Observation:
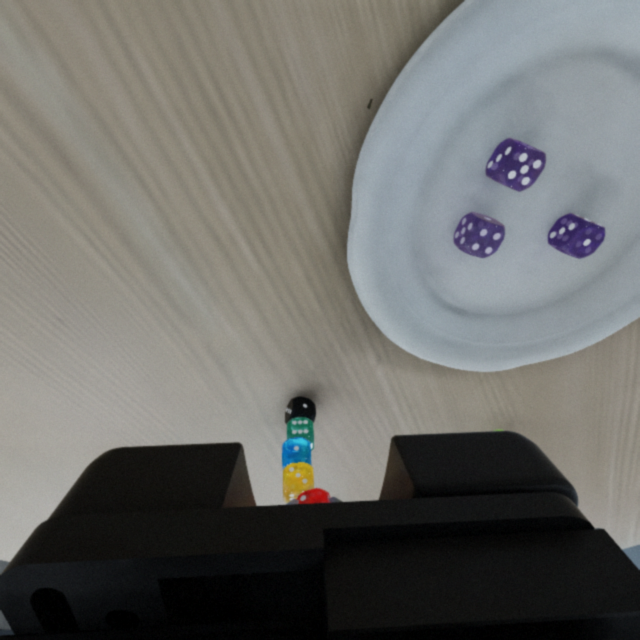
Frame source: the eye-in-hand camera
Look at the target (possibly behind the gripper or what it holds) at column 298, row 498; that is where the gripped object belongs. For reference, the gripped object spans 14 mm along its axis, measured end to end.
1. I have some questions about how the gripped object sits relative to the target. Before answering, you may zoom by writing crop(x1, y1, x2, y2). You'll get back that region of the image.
crop(250, 450, 350, 550)
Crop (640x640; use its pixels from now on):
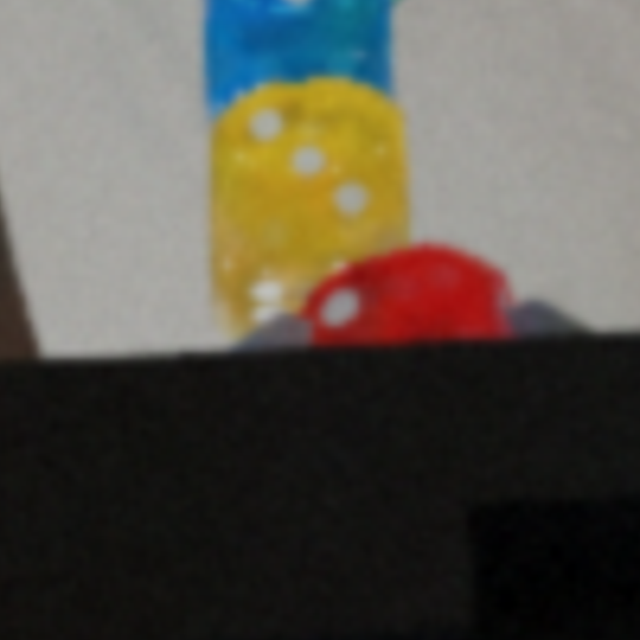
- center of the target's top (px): (312, 312)
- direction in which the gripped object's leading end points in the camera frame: [-0.05, -0.38, 0.92]
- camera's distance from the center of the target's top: 17.7 cm
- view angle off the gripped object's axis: 49°
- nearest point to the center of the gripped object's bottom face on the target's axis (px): (313, 371)
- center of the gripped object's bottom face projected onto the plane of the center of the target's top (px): (412, 258)

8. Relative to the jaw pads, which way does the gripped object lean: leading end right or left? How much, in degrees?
Hard to tell from this view: somewhere between 46° left and 11° right. A closer look or another angle would help.

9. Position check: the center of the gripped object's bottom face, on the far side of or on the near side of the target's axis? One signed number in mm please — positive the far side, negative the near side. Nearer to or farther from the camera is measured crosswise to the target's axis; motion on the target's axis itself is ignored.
-6.1

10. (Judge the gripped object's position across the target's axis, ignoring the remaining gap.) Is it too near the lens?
Yes

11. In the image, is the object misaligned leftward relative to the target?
No

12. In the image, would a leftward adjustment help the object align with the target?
Yes

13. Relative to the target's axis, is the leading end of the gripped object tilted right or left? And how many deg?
1° right

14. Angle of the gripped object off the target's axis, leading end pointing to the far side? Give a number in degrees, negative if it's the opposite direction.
12

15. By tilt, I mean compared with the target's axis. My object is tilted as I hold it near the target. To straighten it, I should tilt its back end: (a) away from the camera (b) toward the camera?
a
